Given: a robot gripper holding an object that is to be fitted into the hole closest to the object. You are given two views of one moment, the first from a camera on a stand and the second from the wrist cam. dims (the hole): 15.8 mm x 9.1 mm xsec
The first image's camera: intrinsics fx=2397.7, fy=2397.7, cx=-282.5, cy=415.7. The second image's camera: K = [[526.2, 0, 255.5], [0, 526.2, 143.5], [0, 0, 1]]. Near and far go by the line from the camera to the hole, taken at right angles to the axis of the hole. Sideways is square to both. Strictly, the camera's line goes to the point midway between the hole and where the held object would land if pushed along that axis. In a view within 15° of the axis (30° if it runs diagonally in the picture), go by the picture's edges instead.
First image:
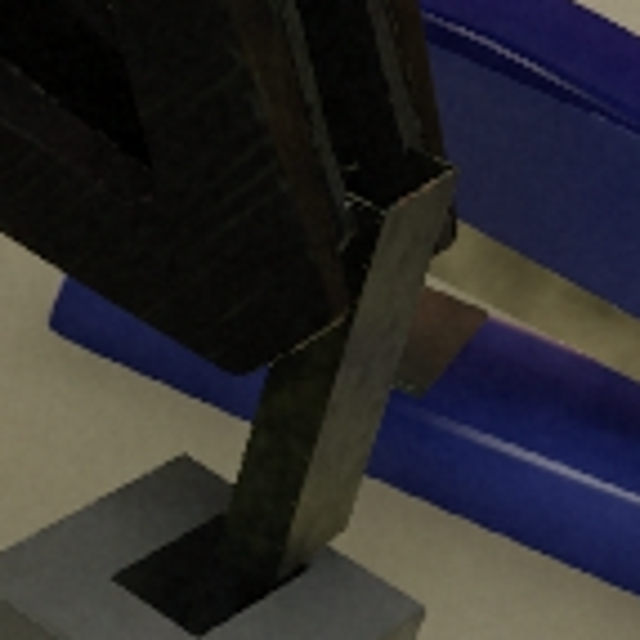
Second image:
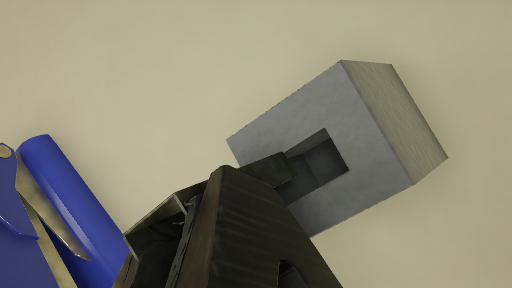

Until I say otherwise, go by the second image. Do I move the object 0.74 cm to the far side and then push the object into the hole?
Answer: Not yet. That move goes the wrong way. Swing the object's back end 3° toward the top of the picture, pivoting on its leading end. Turn it 4° clockwise, as seen from its back end. Move the object 0.74 cm to the near side. Then push it straight in.
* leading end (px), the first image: [281, 542]
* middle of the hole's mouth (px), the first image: [211, 573]
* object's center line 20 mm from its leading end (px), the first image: [344, 335]
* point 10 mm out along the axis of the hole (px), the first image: [243, 474]
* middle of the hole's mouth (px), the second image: [303, 168]
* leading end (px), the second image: [267, 179]
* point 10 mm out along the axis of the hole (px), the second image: [279, 177]
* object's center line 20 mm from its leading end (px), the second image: [211, 205]
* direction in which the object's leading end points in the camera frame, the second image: [0.47, -0.15, 0.87]
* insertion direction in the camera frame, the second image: [0.48, -0.11, 0.87]
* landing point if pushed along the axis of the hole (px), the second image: [270, 178]
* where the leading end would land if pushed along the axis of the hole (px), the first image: [278, 553]
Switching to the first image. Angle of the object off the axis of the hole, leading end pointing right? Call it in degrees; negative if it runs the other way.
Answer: 2
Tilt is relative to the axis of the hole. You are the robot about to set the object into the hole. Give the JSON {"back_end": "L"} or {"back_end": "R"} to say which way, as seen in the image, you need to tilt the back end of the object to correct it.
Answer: {"back_end": "R"}
